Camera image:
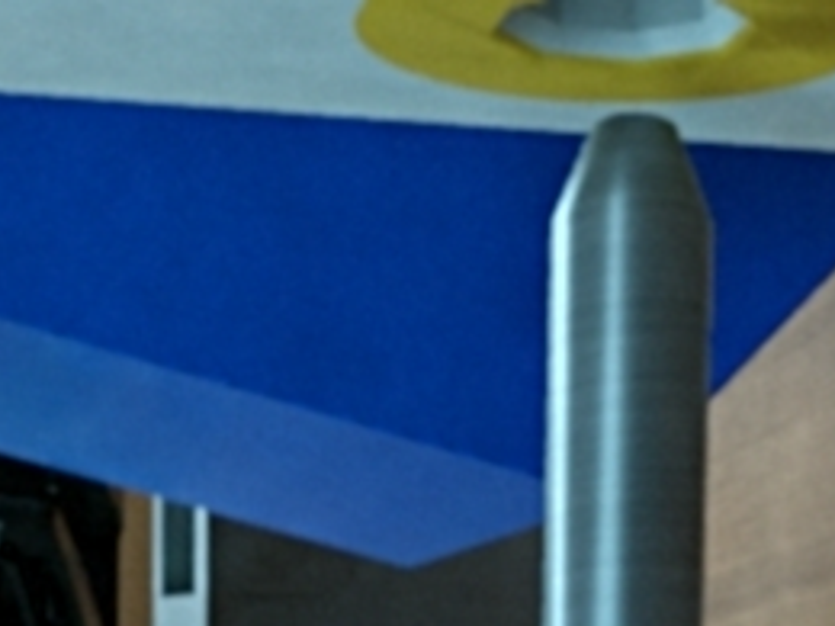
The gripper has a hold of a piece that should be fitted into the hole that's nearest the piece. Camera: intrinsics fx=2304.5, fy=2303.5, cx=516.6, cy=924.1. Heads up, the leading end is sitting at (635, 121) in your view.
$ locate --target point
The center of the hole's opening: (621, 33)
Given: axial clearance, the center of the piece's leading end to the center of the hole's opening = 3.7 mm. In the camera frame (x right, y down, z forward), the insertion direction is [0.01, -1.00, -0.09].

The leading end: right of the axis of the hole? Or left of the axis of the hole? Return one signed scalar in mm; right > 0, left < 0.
0.7

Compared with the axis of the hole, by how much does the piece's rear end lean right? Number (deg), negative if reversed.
0

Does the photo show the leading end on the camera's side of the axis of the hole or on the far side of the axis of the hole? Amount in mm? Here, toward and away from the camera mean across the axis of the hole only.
far side, 2.0 mm

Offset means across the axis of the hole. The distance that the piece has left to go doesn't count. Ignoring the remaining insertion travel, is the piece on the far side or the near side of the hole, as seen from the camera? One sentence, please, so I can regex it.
It is on the far side.

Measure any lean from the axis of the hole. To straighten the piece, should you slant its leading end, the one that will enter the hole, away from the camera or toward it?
toward

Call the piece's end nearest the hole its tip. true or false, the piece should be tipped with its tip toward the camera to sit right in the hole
true

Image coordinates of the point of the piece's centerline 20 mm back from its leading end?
(626, 529)

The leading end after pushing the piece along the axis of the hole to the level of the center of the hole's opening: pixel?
(636, 45)
